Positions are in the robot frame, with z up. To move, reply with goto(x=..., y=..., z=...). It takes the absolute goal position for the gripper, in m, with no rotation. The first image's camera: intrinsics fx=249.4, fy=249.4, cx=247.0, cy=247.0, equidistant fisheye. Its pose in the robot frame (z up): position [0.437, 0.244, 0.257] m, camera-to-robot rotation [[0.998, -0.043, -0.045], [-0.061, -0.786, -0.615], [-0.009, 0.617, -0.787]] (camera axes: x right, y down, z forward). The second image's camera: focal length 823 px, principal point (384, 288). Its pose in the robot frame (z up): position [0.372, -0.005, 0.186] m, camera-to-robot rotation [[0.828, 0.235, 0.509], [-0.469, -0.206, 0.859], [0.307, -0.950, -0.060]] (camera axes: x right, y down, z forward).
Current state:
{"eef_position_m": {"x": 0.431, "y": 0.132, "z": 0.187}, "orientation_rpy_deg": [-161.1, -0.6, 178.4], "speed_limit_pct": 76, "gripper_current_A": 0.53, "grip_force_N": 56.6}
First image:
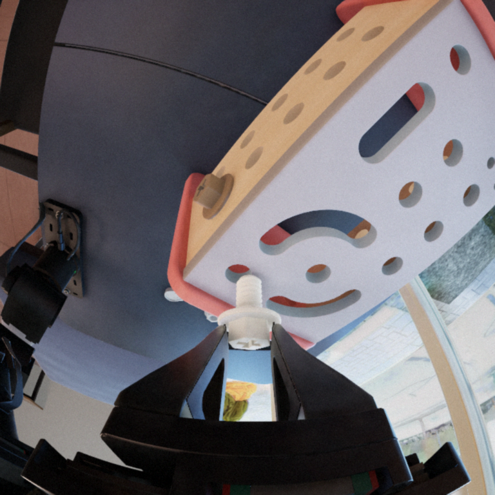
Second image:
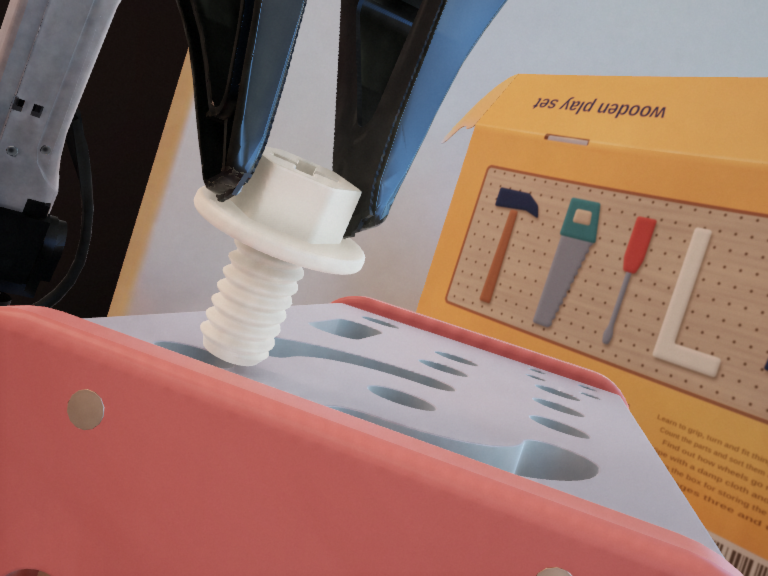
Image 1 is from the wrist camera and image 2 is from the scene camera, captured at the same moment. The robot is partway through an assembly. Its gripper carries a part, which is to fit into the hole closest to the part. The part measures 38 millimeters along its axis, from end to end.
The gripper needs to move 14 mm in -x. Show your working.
Now at {"x": 0.431, "y": 0.132, "z": 0.187}
Move by {"x": -0.014, "y": 0.000, "z": 0.000}
x: 0.431 - 0.014 = 0.417
y: 0.132 + 0.000 = 0.132
z: 0.187 + 0.000 = 0.187
Final answer: goto(x=0.417, y=0.132, z=0.187)
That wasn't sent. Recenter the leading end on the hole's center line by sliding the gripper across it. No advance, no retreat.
goto(x=0.425, y=0.134, z=0.187)
